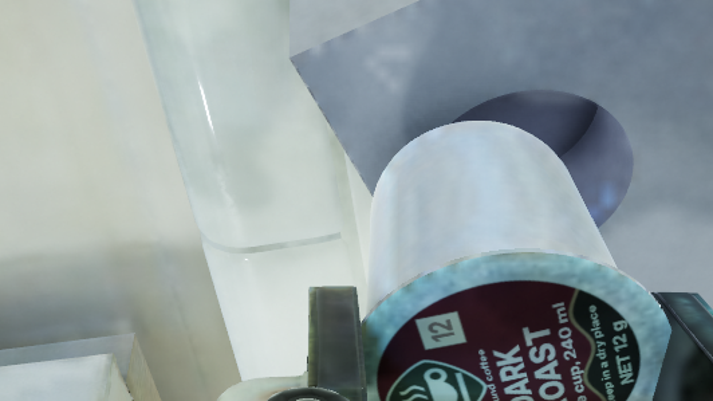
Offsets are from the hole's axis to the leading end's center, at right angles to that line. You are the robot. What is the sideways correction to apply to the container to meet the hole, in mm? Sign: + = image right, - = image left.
+12 mm

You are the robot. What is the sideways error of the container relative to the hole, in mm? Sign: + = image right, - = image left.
-12 mm

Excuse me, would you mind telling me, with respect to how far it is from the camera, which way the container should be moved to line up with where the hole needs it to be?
Farther from the camera

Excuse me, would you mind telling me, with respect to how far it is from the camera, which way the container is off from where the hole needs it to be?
Too near the camera
